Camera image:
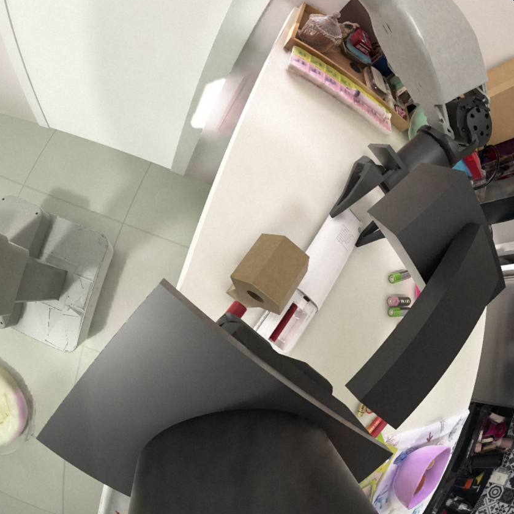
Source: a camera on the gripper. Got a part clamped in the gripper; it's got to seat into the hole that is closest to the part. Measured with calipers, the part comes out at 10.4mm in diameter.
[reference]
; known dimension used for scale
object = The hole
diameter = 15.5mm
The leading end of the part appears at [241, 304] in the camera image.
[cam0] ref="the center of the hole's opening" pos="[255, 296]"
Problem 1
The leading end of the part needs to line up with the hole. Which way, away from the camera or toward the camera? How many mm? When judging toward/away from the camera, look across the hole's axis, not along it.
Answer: Can't tell exactly from this view: probably between 13 mm away and 26 mm away. I'd look again from closer, or from another side.
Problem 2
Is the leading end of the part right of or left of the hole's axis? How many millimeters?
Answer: Left, 5 mm
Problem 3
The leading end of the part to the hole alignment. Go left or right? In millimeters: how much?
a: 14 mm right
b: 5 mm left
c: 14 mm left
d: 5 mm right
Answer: d
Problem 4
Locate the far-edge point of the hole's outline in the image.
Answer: [253, 298]
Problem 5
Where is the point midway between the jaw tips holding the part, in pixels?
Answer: [214, 340]
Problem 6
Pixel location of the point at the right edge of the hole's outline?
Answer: [263, 302]
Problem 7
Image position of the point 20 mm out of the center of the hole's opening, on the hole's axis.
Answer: [240, 318]
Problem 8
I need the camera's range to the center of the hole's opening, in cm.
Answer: 19.3 cm
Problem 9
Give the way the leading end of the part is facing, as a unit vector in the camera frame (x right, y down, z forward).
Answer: [0.60, -0.74, 0.30]
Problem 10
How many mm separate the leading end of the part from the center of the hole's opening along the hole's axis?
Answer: 15 mm
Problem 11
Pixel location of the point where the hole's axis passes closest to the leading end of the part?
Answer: [243, 313]
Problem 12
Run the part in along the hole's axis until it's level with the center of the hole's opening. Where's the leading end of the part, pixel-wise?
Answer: [254, 285]
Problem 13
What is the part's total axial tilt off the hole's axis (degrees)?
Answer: 2°
